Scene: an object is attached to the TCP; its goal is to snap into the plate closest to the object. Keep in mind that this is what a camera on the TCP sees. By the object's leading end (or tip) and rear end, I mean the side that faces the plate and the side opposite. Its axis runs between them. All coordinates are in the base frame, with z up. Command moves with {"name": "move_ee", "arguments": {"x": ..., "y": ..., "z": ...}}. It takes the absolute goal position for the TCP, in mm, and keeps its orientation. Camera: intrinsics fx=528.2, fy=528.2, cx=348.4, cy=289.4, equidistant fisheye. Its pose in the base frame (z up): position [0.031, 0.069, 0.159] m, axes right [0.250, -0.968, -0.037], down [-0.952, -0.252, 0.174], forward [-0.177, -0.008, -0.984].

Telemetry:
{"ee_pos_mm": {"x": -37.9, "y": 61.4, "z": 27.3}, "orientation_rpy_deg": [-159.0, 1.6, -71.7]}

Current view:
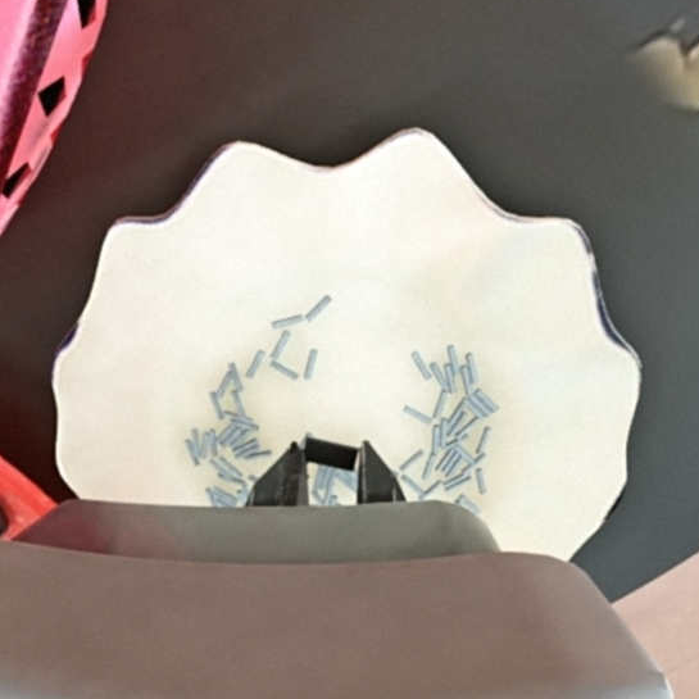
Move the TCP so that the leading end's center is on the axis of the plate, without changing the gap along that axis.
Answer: {"name": "move_ee", "arguments": {"x": -48.1, "y": 57.2, "z": 27.3}}
